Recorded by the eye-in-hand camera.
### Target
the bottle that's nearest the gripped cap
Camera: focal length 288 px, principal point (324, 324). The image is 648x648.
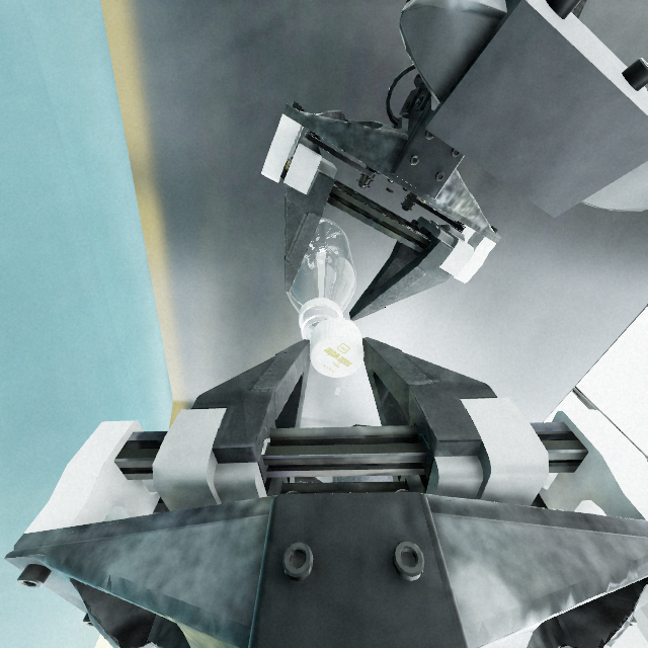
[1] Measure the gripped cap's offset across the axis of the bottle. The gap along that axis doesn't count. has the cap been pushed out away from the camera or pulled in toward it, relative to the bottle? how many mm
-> pulled in toward the camera, 8 mm
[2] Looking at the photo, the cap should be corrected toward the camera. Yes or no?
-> No
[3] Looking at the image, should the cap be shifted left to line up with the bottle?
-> Yes
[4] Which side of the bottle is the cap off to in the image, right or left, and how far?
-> Right, 9 mm
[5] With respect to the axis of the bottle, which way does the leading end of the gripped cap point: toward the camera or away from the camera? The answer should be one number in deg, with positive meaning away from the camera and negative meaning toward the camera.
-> +1
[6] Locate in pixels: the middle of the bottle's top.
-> (320, 335)
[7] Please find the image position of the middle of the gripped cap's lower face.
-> (335, 338)
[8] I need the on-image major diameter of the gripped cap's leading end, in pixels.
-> 51 px
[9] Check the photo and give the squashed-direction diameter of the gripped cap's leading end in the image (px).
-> 42 px
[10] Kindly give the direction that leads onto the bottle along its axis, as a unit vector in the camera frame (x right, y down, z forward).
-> [-0.01, -0.55, 0.84]
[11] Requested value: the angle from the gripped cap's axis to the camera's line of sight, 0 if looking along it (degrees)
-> 35 degrees
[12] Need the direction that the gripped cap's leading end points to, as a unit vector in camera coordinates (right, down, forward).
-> [0.01, -0.53, 0.85]
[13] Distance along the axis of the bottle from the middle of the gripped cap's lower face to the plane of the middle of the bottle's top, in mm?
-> 15 mm
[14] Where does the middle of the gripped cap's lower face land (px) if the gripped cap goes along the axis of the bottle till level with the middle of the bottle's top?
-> (334, 325)
